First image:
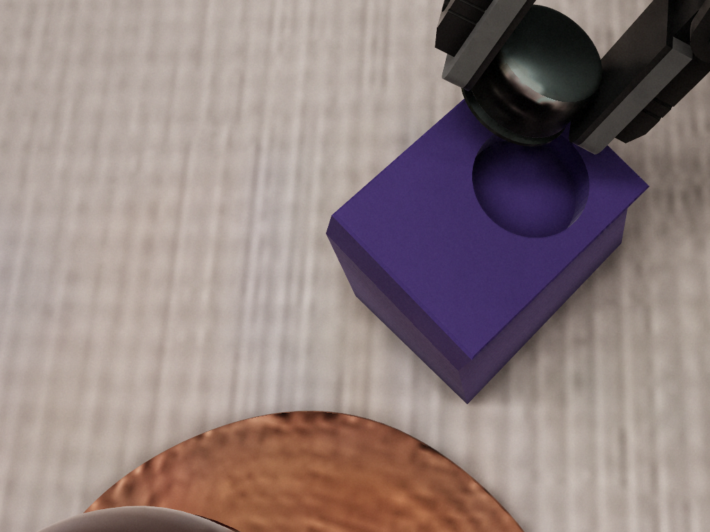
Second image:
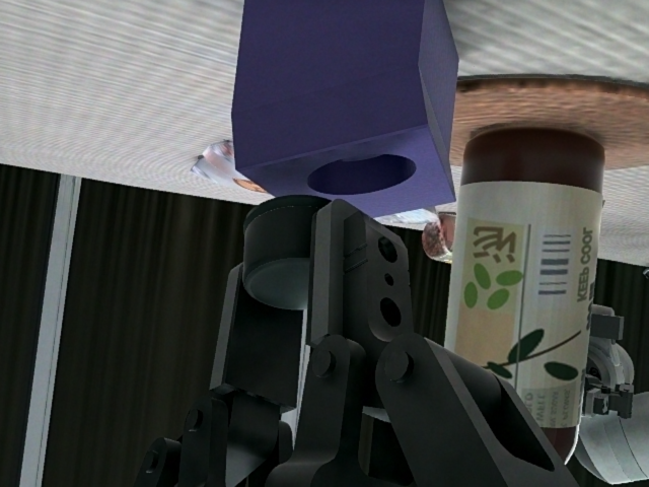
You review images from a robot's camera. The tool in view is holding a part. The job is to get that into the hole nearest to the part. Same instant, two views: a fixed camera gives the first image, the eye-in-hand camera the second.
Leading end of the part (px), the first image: [514, 94]
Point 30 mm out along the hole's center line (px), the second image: [375, 282]
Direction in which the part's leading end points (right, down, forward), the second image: [-0.03, -0.84, 0.54]
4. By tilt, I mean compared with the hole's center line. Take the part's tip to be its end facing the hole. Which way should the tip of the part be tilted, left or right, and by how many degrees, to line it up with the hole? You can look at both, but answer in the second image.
Left, 3 degrees
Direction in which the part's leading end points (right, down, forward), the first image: [-0.36, 0.44, 0.82]
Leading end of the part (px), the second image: [299, 228]
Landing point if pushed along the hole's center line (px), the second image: [294, 182]
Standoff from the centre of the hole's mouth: 13.2 mm
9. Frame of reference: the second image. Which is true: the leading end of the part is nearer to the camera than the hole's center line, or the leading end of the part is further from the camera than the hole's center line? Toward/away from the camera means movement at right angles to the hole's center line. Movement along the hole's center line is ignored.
Nearer
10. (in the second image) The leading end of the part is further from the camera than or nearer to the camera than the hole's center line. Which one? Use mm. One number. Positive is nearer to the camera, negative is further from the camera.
1.9
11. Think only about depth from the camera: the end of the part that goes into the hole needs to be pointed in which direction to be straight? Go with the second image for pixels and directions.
Toward the camera
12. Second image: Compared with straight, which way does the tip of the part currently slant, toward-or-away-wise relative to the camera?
Away from the camera
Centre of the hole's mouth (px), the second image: [361, 176]
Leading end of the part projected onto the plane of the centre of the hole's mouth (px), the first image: [501, 116]
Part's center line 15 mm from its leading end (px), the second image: [299, 277]
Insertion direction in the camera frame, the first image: [-0.12, 0.26, 0.96]
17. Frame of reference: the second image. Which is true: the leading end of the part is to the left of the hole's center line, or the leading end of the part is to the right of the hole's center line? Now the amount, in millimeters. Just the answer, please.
Left, 18.5 mm
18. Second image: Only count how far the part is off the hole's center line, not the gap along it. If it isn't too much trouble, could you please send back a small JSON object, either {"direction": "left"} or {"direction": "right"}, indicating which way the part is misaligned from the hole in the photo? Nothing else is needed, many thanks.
{"direction": "left"}
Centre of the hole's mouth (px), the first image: [531, 180]
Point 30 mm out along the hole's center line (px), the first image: [567, 135]
